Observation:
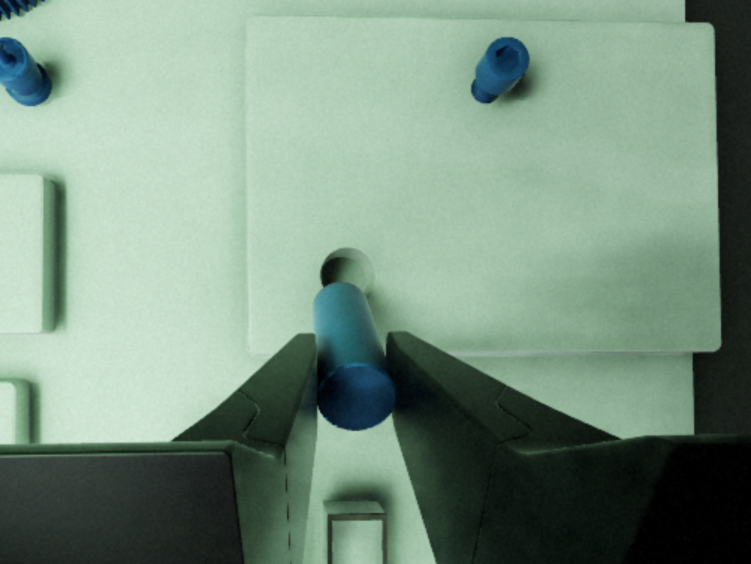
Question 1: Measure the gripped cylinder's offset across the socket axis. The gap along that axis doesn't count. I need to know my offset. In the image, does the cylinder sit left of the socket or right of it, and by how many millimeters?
Left of it, 3.6 mm
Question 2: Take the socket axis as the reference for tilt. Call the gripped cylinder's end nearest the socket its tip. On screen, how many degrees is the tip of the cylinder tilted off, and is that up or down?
27°, up
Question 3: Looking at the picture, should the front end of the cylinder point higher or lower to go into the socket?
lower
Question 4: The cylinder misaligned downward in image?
Yes
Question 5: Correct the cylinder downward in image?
No
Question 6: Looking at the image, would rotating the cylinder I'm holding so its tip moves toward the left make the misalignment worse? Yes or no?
No
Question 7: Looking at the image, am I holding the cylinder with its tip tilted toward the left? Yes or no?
No
